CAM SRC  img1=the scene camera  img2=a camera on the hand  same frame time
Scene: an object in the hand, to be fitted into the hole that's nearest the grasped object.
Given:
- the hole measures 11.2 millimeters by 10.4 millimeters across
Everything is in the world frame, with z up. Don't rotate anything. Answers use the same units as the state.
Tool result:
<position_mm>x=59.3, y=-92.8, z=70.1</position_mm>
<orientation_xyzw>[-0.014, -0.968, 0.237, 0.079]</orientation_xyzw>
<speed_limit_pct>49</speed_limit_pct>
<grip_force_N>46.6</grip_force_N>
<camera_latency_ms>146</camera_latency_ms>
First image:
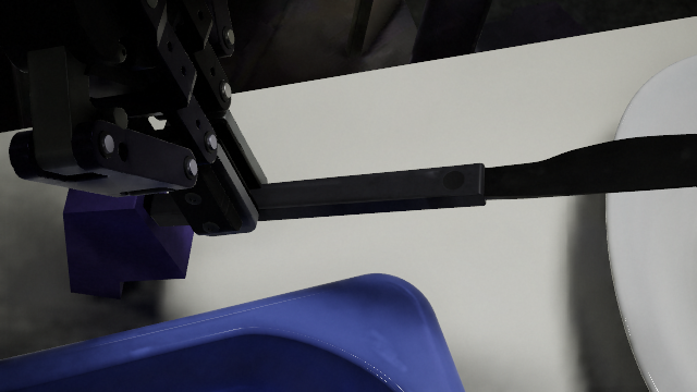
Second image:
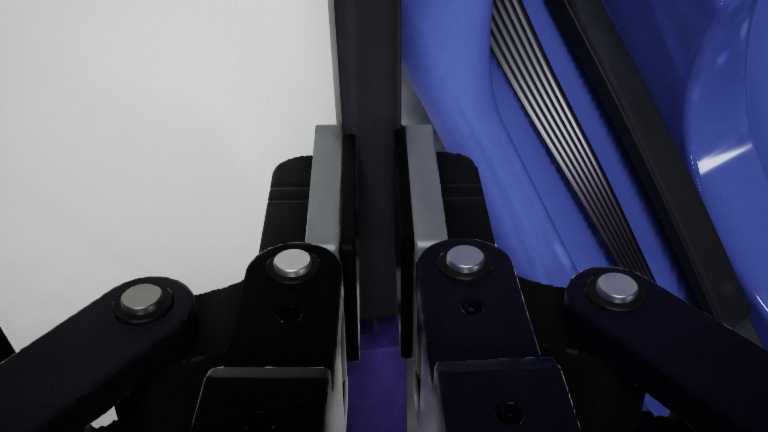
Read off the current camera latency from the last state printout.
146 ms
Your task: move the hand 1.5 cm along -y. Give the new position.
x=59.3, y=-107.8, z=70.1
